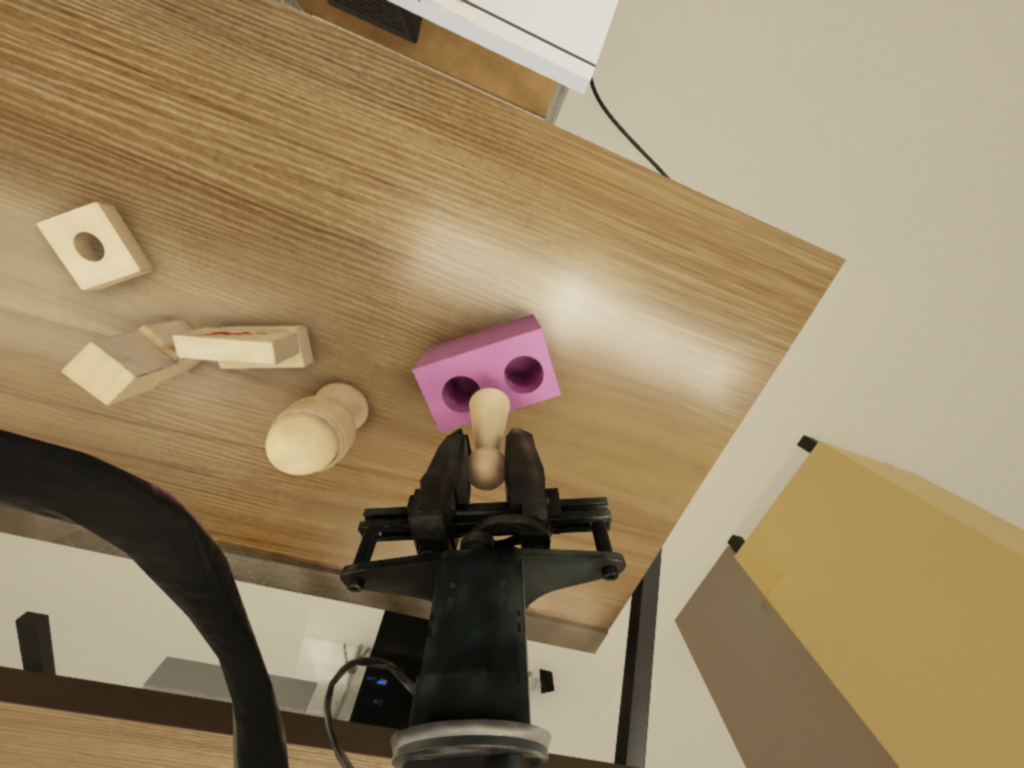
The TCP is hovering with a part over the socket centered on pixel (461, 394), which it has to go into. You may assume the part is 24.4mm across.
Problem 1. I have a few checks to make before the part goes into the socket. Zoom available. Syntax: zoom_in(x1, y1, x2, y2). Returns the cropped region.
zoom_in(400, 370, 570, 540)
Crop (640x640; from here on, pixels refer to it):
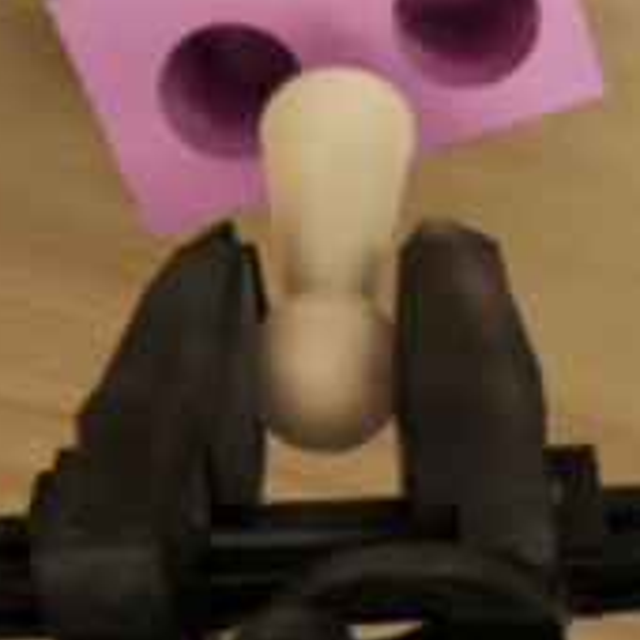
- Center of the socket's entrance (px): (232, 93)
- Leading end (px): (337, 130)
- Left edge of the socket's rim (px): (158, 80)
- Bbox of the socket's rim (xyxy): [158, 23, 306, 160]
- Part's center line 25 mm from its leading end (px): (332, 236)
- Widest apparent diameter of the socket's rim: 149 px
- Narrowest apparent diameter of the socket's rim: 136 px
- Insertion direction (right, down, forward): [-0.03, -0.34, 0.94]
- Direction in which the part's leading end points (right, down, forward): [-0.03, -0.56, 0.83]
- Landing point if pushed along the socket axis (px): (340, 90)
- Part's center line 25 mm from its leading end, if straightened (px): (333, 201)

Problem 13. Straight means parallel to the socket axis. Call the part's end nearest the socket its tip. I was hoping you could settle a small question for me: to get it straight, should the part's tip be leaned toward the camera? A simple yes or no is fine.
No

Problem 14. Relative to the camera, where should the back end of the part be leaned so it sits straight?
Toward the camera

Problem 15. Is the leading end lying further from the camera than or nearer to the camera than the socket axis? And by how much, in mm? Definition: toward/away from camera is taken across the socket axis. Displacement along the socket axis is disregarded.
3.7 mm nearer

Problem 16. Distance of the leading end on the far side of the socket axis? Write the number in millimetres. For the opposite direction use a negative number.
-3.7

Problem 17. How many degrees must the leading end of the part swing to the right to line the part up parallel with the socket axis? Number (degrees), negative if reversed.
2

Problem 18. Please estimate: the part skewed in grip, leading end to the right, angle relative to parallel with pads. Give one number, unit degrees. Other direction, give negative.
0
